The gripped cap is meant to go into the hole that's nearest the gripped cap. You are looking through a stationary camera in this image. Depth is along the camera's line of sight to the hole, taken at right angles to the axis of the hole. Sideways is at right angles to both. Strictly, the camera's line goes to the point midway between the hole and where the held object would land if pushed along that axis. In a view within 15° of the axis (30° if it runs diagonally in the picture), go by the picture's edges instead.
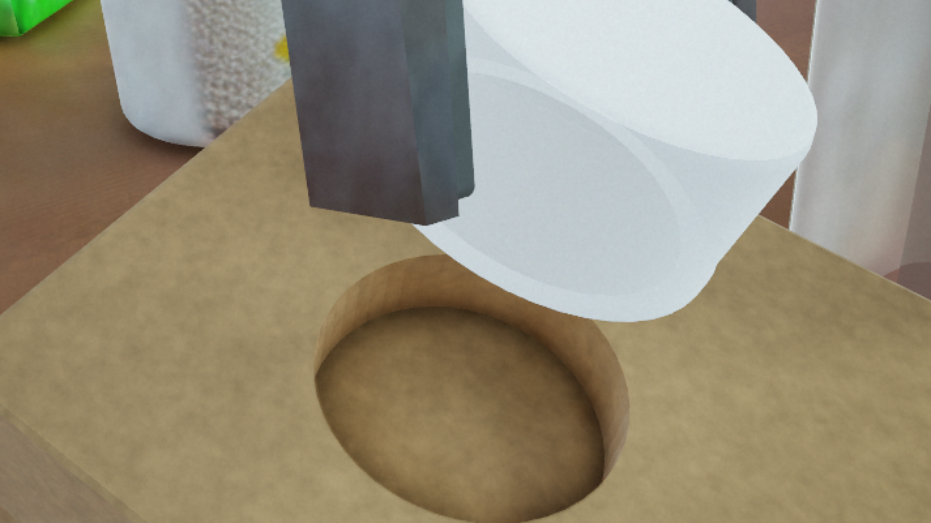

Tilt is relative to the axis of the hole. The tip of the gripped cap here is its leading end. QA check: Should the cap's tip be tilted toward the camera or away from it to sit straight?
The tip should be tilted 10.5° away from the camera.

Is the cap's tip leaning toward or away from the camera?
It's leaning toward the camera.

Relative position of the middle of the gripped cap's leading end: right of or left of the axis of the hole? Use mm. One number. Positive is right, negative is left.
0.0

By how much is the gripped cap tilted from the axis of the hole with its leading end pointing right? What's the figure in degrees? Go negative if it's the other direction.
-12.6
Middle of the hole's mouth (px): (470, 375)
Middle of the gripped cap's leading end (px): (533, 172)
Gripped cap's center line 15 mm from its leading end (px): (603, 62)
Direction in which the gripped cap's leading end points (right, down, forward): [-0.31, 0.74, 0.60]
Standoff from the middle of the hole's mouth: 38.1 mm
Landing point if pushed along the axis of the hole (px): (469, 376)
